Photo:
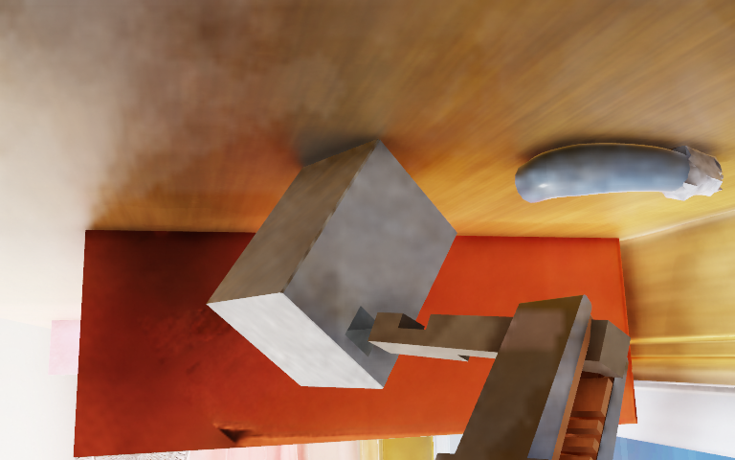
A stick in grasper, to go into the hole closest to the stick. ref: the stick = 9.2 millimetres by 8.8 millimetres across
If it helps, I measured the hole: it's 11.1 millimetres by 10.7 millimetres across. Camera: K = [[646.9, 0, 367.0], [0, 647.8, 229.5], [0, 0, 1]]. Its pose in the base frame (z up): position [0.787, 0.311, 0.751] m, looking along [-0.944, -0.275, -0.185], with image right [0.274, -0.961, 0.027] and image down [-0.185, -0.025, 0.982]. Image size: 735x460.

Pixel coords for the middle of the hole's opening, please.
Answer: [364, 331]
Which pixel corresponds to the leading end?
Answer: [383, 332]
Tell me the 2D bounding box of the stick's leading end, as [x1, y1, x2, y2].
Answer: [367, 312, 399, 353]
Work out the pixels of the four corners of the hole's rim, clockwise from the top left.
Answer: [360, 305], [382, 328], [368, 357], [344, 334]
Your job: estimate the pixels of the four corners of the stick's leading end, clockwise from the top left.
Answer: [377, 312], [399, 325], [389, 353], [367, 340]
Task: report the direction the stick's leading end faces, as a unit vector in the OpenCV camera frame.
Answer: [-0.62, 0.08, 0.78]
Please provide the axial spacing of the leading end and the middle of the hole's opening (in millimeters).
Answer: 9 mm
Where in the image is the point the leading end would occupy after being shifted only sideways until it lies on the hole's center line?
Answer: [384, 329]
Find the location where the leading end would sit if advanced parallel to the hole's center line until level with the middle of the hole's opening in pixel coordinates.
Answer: [364, 333]
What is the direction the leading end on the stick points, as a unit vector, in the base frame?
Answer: [-0.92, 0.38, -0.08]
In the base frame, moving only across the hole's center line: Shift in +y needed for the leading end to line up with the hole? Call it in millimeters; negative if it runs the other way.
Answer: 0
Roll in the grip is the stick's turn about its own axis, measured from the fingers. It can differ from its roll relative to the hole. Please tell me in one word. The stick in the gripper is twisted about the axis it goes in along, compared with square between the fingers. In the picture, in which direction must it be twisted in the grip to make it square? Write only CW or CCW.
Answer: CW
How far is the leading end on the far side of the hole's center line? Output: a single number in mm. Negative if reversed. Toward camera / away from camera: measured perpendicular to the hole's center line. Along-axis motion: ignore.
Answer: 0
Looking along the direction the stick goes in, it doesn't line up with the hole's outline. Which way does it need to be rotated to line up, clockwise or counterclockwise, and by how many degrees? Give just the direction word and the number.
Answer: clockwise 14
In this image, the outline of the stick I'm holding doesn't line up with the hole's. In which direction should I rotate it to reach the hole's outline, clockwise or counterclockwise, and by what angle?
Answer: Clockwise, 14°.
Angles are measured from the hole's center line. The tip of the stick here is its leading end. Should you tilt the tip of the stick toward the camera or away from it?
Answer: toward
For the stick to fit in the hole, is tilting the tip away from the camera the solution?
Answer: No
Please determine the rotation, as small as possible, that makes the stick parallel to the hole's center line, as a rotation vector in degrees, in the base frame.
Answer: [2, 4, -3]
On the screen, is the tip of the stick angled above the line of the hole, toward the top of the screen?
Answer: Yes
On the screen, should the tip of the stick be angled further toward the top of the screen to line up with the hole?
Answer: No
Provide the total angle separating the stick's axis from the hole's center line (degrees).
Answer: 6°
